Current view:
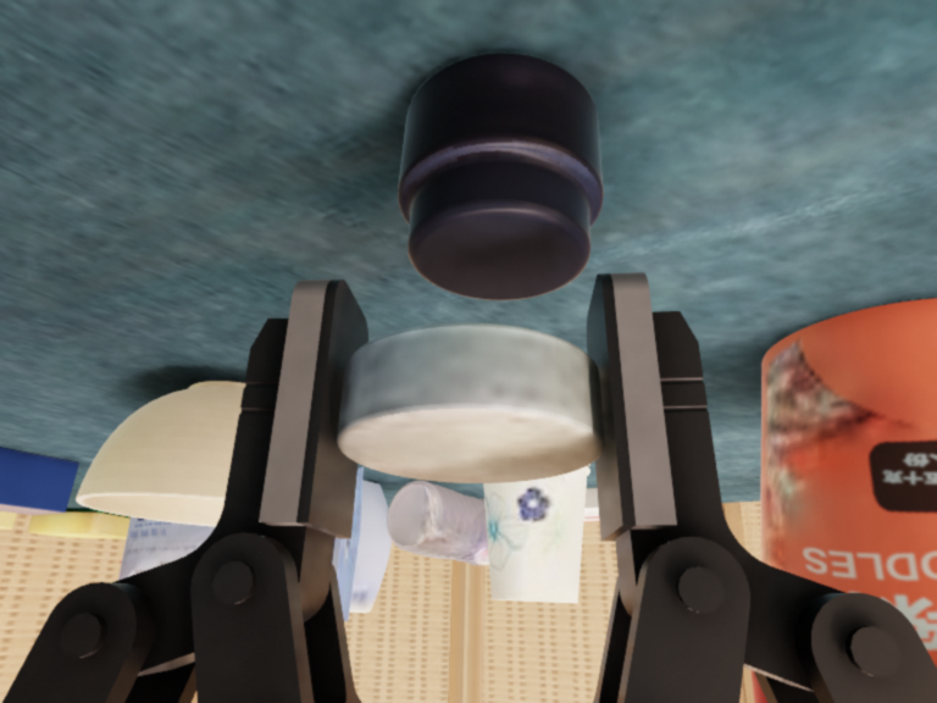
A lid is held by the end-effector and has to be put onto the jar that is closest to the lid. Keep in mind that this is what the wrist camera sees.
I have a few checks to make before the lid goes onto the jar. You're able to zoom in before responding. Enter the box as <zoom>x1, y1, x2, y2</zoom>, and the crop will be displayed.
<zoom>140, 10, 690, 560</zoom>
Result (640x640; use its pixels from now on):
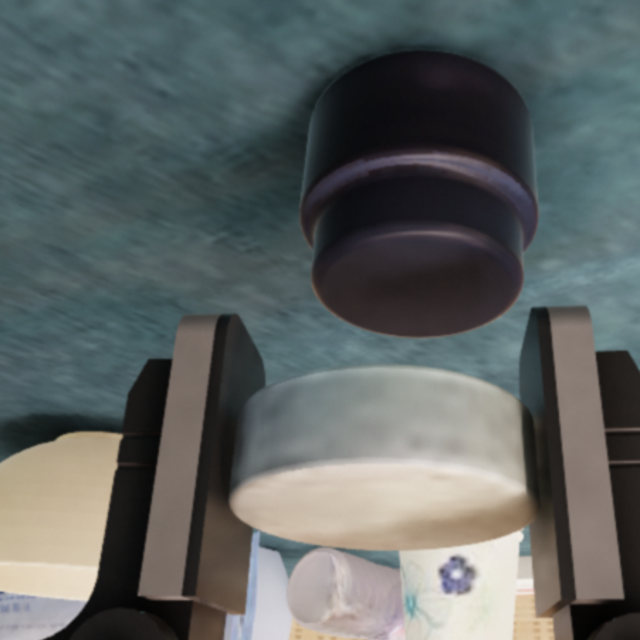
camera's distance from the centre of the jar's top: 11.8 cm
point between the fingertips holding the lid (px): [385, 373]
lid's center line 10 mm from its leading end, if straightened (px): [382, 499]

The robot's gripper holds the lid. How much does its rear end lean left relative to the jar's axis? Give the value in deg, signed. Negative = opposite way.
-1.3

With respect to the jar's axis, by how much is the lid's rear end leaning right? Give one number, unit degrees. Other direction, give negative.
1.3
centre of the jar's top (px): [416, 294]
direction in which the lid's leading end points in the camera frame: [0.02, -0.91, 0.42]

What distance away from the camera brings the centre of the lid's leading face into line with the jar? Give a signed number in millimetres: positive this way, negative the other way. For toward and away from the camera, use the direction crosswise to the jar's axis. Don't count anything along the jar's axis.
8.6

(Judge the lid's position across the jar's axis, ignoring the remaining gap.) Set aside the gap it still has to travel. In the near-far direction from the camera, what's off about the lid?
It's too near the camera.
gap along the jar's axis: 26.4 mm

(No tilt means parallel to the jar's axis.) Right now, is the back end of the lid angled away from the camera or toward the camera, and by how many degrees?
Toward the camera, 2.7 degrees
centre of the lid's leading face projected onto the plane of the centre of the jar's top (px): [392, 264]
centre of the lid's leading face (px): [385, 428]
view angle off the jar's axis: 59.7°
